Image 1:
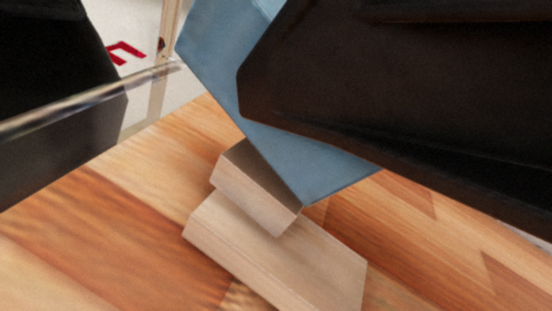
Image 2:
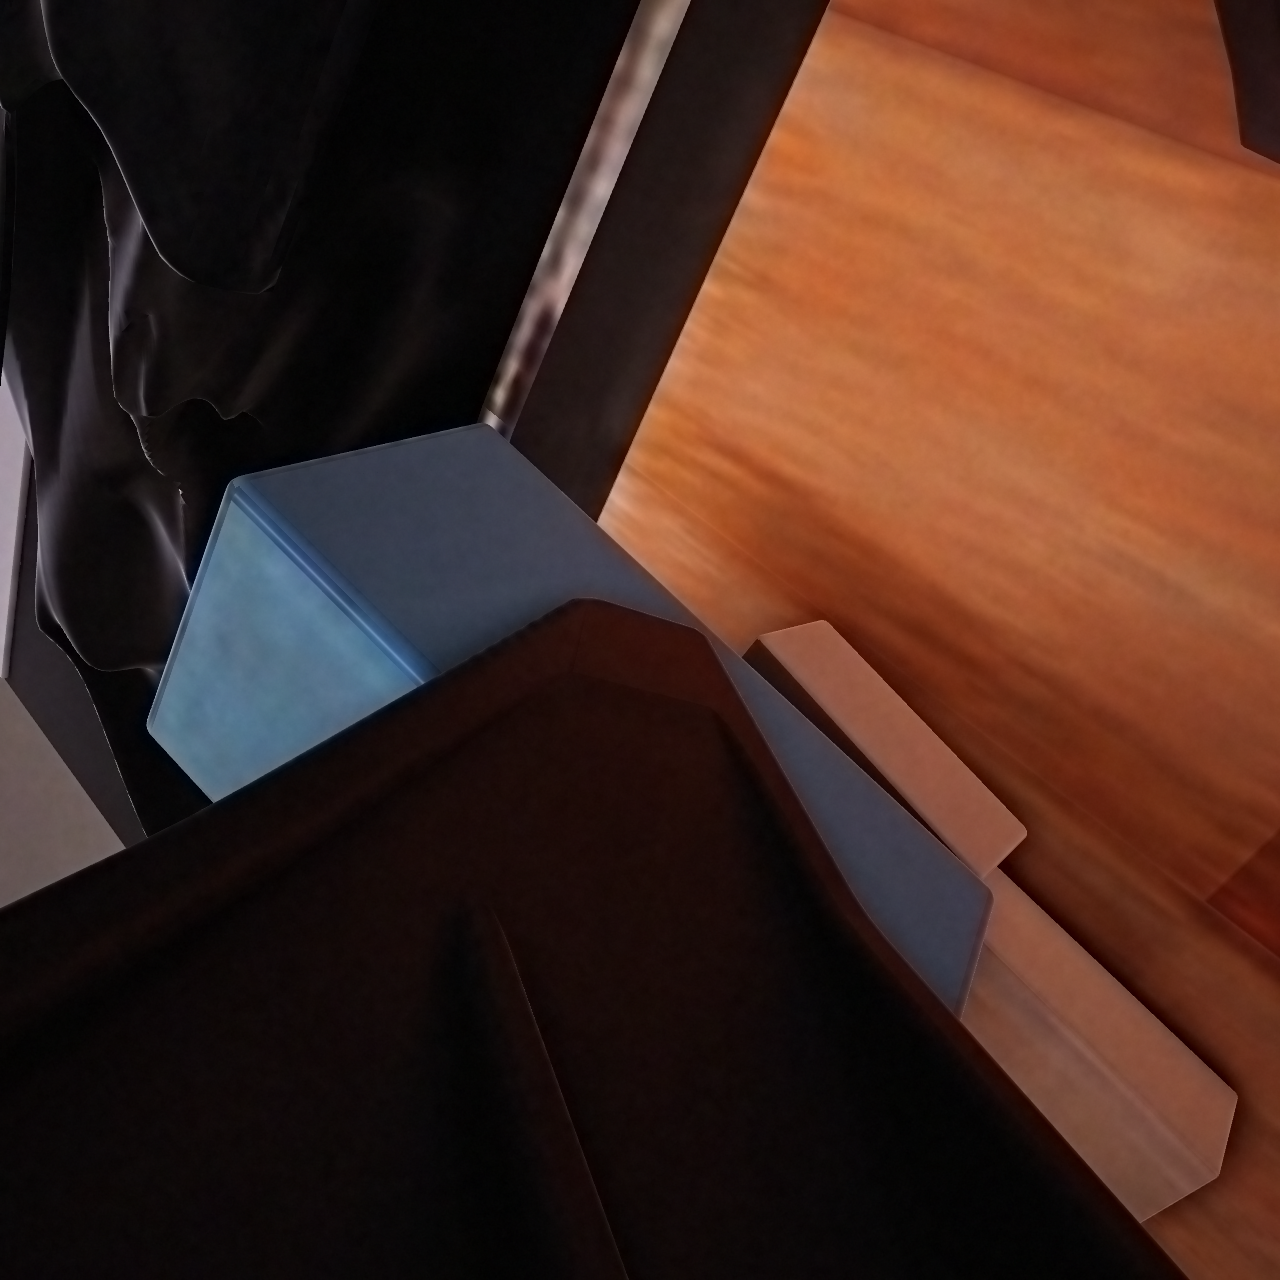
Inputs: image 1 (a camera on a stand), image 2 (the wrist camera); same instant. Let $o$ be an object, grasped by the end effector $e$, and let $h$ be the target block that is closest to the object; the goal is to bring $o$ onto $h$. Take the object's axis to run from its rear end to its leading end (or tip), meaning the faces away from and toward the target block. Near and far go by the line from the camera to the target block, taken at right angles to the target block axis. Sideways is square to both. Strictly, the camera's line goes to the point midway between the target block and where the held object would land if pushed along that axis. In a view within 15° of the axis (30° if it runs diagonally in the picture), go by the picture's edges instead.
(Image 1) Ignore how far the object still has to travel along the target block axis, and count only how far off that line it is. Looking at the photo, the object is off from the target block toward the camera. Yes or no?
No
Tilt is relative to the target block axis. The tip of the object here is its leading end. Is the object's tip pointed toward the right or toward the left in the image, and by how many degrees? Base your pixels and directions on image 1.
Toward the left, 13°
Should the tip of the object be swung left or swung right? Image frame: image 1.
It should be swung right.
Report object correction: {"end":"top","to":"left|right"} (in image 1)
{"end":"top","to":"left"}
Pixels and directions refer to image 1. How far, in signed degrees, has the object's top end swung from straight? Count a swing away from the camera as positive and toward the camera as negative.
-5°
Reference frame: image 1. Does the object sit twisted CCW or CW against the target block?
It sits twisted 2° CW.
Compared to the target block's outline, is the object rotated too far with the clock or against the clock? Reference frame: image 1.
with
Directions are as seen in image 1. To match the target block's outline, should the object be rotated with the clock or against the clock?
against
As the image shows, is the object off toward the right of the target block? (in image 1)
No
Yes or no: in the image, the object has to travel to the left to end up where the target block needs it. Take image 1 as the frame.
No
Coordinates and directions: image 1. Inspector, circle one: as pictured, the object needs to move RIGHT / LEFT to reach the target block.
Right
